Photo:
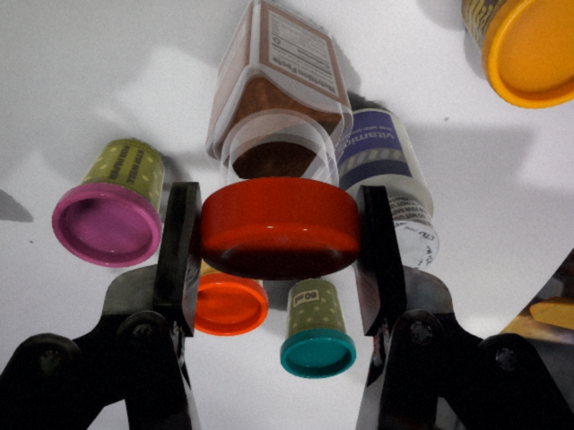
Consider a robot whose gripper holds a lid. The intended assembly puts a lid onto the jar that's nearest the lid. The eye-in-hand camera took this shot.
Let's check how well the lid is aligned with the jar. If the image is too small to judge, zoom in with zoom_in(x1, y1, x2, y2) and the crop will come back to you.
zoom_in(130, 20, 440, 330)
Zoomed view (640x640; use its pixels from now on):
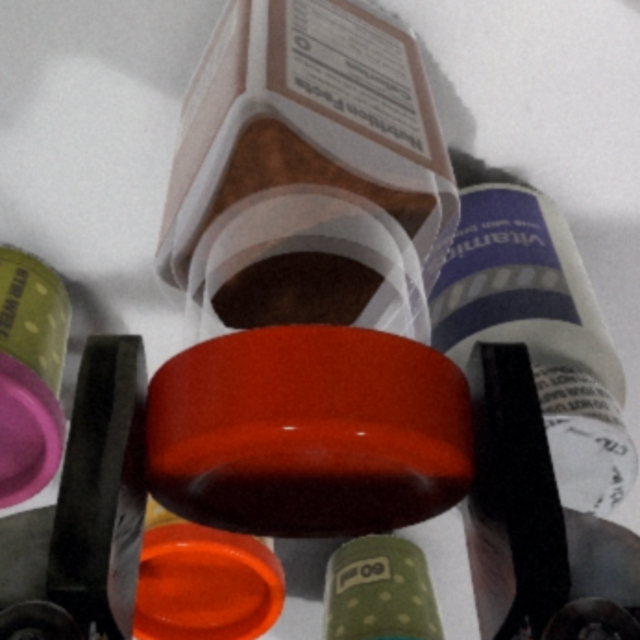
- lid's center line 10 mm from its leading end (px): (309, 467)
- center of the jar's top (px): (307, 344)
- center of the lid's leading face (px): (308, 399)
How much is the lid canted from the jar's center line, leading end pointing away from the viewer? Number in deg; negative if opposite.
-24
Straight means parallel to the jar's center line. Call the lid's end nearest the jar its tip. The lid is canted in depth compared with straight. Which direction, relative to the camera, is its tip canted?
Toward the camera
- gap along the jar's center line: 16 mm
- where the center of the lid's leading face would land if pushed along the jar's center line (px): (306, 328)
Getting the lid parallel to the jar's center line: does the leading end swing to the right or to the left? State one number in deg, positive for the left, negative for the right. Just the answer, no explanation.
1
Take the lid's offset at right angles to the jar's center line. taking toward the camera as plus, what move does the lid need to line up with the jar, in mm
-3 mm
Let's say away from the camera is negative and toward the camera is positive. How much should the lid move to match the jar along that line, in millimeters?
-3 mm
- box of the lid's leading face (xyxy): [147, 322, 469, 456]
